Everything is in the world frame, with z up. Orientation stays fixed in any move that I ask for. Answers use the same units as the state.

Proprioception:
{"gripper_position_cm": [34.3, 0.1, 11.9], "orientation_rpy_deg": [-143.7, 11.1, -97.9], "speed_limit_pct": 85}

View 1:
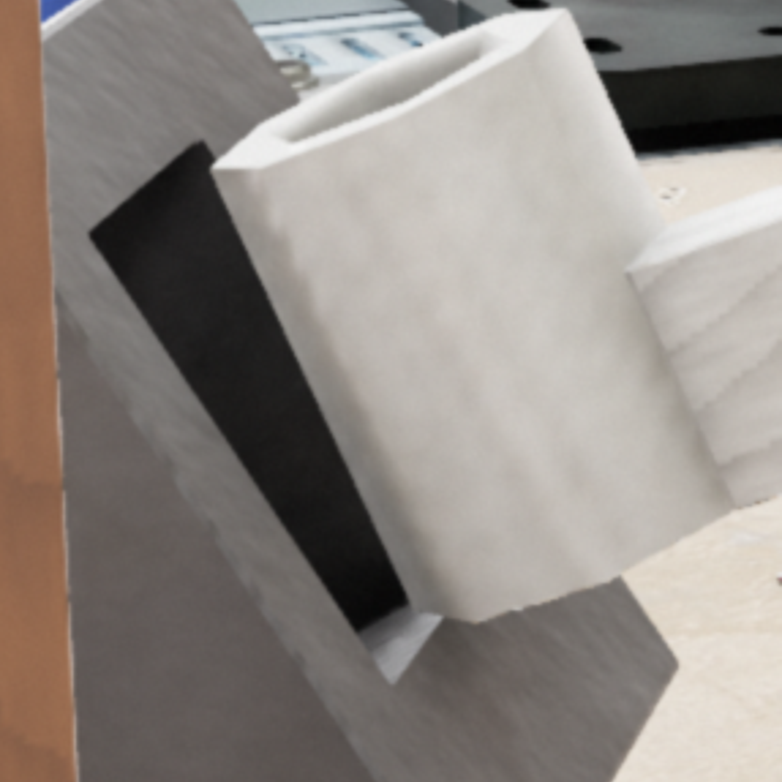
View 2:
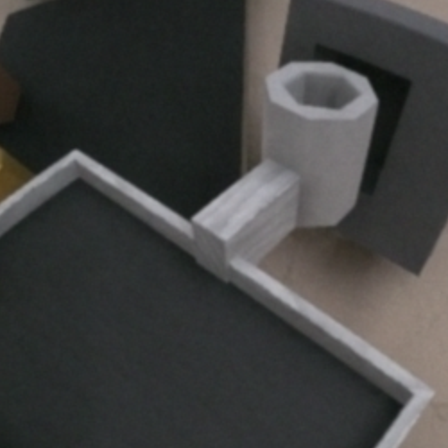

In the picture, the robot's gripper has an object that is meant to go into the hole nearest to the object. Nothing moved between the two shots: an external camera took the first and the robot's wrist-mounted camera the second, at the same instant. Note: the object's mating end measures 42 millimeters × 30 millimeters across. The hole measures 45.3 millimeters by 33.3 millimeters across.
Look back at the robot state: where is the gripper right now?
[34.3, 0.1, 11.9]

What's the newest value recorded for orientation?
[-143.7, 11.1, -97.9]

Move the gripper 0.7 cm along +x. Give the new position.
[35.0, 0.1, 11.9]
